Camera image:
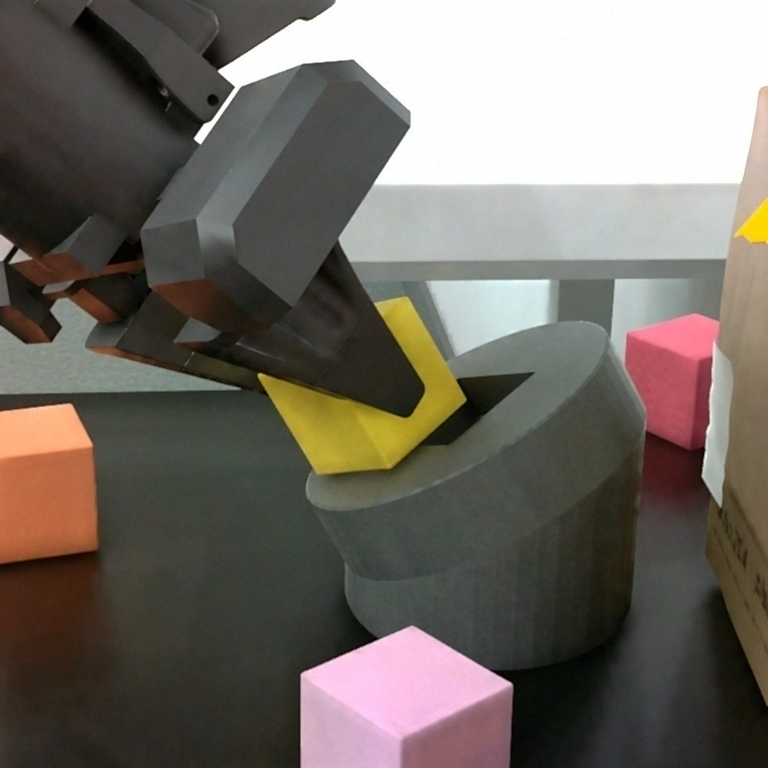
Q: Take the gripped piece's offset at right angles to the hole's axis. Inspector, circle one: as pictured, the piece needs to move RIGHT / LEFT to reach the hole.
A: Right
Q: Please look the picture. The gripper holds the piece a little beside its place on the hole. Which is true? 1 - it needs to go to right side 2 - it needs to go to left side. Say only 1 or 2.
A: 1
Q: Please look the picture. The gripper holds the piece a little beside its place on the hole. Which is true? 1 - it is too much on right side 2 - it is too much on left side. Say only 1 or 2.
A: 2
